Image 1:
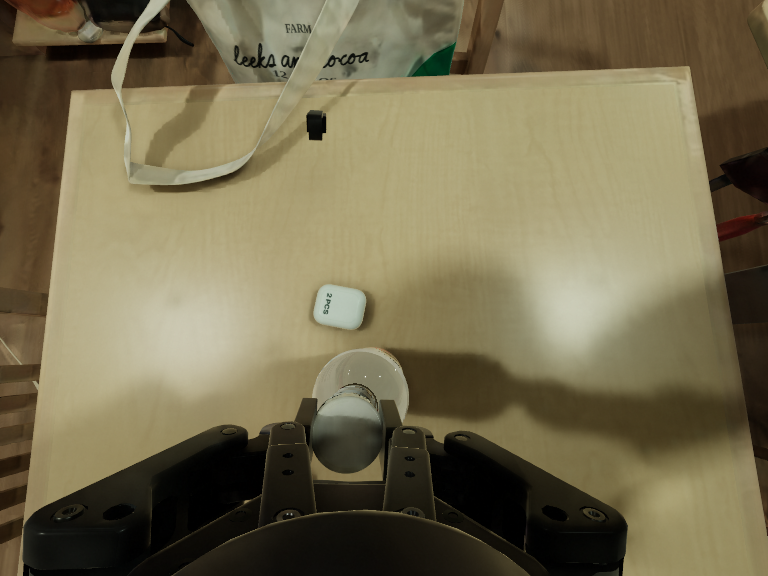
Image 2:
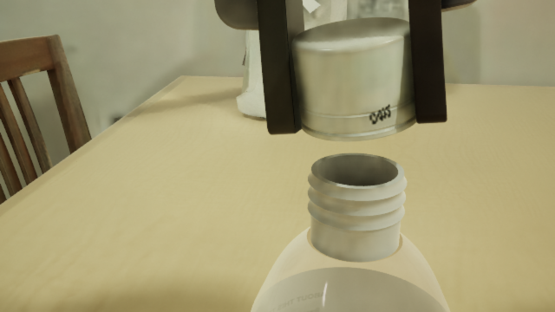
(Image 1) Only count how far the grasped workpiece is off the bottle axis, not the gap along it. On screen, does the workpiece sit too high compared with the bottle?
No

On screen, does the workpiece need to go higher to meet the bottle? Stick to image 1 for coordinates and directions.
Yes

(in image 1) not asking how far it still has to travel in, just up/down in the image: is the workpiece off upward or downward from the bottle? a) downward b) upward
a

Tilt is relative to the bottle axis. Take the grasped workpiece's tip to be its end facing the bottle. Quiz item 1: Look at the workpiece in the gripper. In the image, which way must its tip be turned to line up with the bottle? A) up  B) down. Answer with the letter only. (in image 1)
A

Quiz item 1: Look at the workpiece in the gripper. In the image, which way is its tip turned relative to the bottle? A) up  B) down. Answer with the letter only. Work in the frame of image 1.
B

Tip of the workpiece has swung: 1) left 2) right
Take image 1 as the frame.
1

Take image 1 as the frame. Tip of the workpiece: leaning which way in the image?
Left
